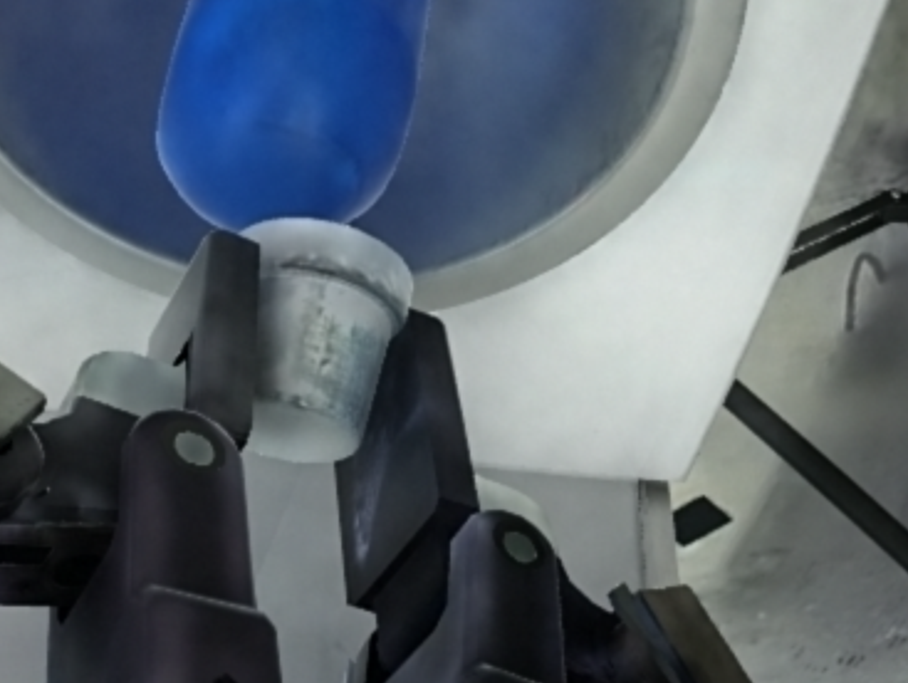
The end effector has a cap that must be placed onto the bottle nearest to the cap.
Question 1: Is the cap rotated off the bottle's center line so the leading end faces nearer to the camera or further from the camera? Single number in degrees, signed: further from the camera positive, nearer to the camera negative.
-16
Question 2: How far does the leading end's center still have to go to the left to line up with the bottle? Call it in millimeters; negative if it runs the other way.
8
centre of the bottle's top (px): (276, 173)
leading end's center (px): (319, 270)
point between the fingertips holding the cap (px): (296, 327)
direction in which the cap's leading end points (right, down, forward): [0.19, -0.83, 0.53]
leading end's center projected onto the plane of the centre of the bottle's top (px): (331, 178)
